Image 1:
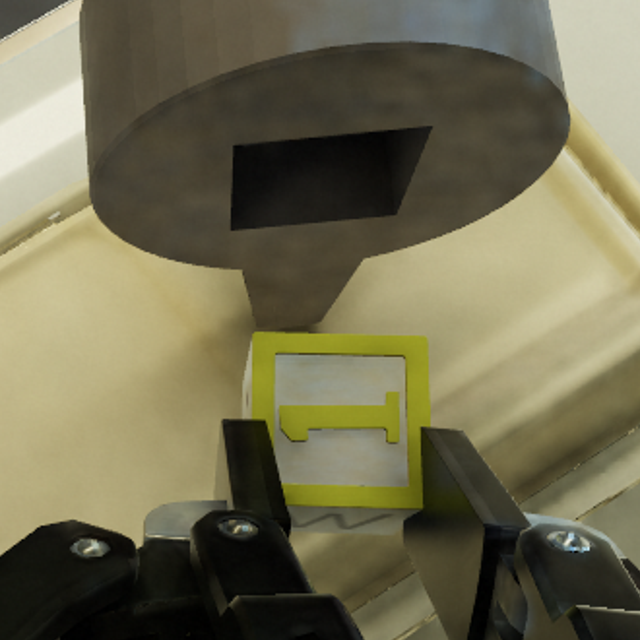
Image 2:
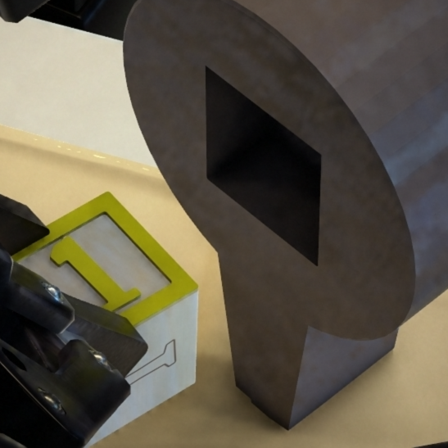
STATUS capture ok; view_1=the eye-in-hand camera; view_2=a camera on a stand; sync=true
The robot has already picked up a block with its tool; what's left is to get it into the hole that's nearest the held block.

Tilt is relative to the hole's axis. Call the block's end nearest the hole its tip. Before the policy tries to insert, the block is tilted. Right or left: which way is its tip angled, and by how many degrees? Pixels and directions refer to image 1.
Right, 5.9 degrees
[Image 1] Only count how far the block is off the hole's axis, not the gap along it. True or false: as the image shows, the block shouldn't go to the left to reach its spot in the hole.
True
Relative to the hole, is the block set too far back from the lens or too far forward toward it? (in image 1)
Too far back from the lens, 13 mm.
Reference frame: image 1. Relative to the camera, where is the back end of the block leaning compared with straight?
Toward the camera
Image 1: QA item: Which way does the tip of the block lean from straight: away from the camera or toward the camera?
The tip leans 1.8° away from the camera.
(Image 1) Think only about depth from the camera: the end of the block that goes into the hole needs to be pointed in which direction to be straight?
Toward the camera
